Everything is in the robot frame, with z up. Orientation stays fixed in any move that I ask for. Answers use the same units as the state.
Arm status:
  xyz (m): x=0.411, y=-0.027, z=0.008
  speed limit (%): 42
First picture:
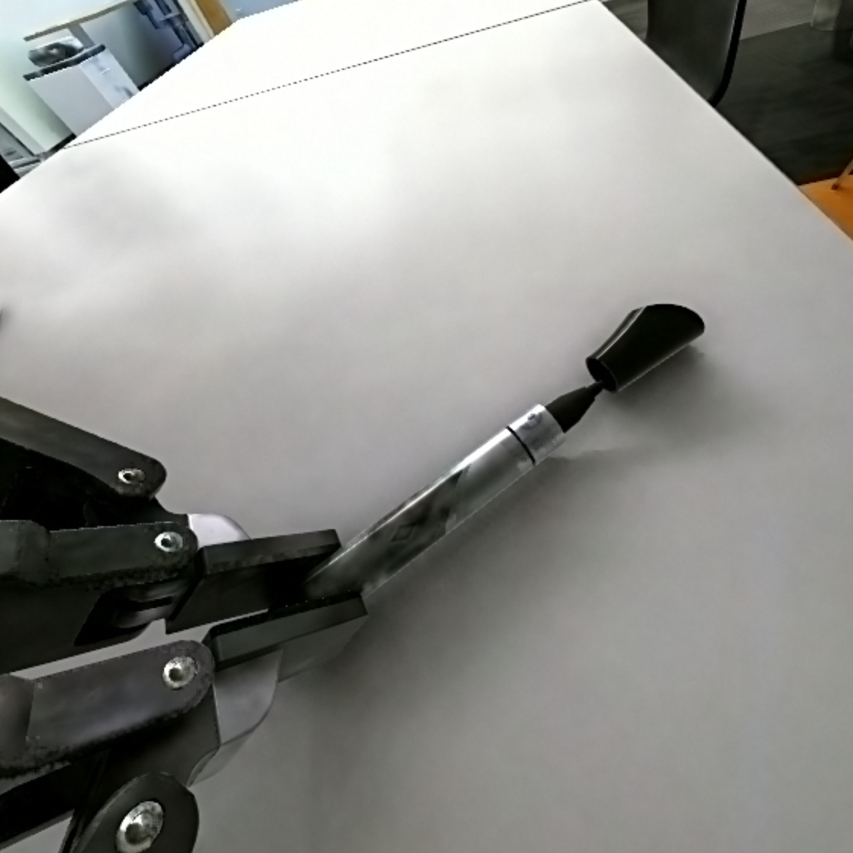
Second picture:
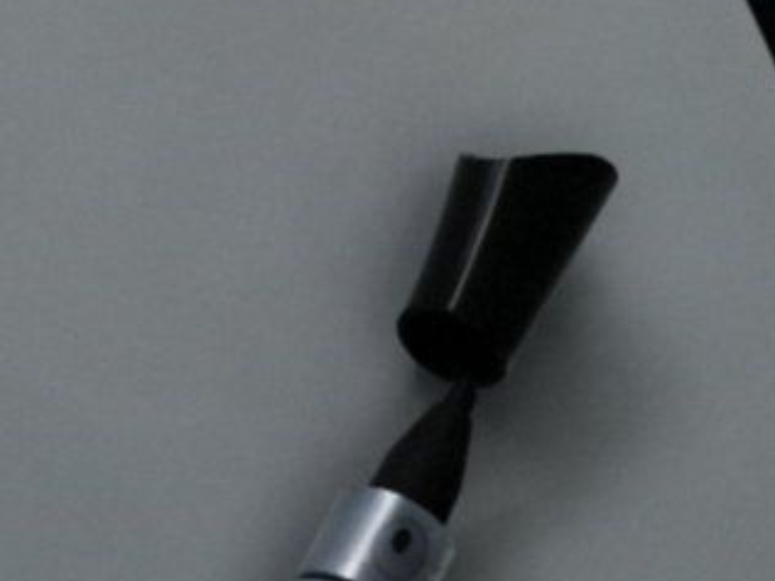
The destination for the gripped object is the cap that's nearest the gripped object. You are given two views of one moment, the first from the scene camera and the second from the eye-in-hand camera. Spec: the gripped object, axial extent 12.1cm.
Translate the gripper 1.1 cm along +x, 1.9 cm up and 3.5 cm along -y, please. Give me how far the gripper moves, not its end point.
x=0.011, y=-0.035, z=0.019
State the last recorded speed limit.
42%
